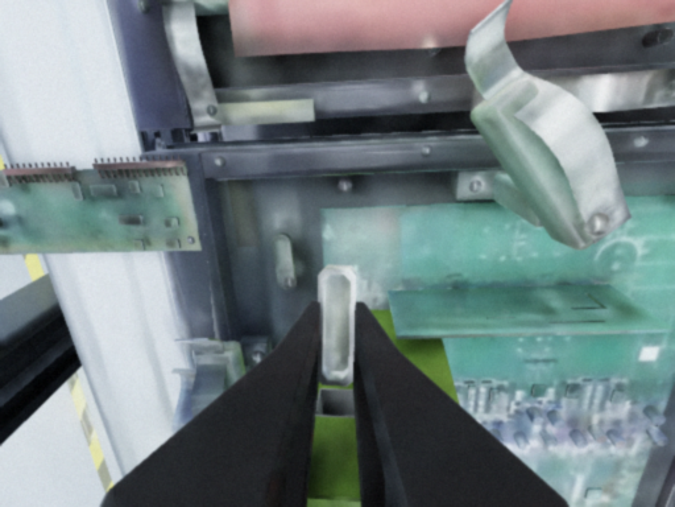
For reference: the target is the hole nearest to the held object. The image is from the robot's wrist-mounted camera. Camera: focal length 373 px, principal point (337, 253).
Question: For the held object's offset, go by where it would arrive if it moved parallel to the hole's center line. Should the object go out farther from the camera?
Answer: Yes
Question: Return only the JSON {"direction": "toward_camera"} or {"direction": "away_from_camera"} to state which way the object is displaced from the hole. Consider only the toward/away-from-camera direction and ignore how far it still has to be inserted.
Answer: {"direction": "toward_camera"}
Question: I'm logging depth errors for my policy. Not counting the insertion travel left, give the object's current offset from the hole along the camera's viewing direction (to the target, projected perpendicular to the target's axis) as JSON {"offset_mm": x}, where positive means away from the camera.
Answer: {"offset_mm": -2.7}
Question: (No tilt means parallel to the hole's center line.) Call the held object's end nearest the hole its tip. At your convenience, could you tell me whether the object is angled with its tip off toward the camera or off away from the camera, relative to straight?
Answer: Toward
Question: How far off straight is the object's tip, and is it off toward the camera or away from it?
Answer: 15°, toward the camera
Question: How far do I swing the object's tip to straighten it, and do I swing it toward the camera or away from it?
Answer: 15°, away from the camera
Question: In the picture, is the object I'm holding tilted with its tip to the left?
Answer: Yes
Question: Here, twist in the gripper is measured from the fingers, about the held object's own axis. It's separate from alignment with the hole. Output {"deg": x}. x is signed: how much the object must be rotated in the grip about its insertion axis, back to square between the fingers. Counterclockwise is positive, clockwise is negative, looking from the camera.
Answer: {"deg": 5}
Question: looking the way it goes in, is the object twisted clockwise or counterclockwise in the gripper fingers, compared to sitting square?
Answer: clockwise
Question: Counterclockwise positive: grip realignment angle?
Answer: +5°
